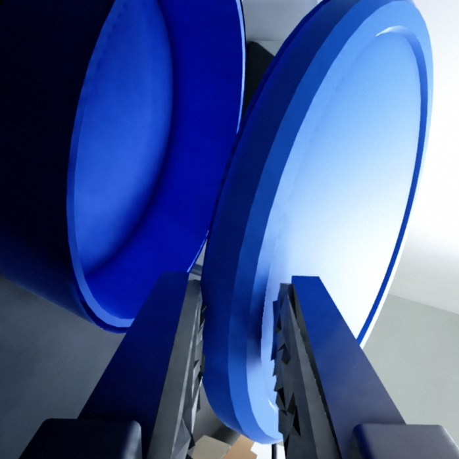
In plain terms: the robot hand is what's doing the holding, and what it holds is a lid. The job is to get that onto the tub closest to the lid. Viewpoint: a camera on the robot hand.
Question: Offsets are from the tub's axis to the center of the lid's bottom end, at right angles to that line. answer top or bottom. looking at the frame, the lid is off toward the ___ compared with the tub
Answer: bottom

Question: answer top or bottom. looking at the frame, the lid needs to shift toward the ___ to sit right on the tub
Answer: top

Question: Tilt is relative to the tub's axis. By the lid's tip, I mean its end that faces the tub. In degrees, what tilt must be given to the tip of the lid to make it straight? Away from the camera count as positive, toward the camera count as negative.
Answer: -17°

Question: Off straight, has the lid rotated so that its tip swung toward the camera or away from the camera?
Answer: Away from the camera
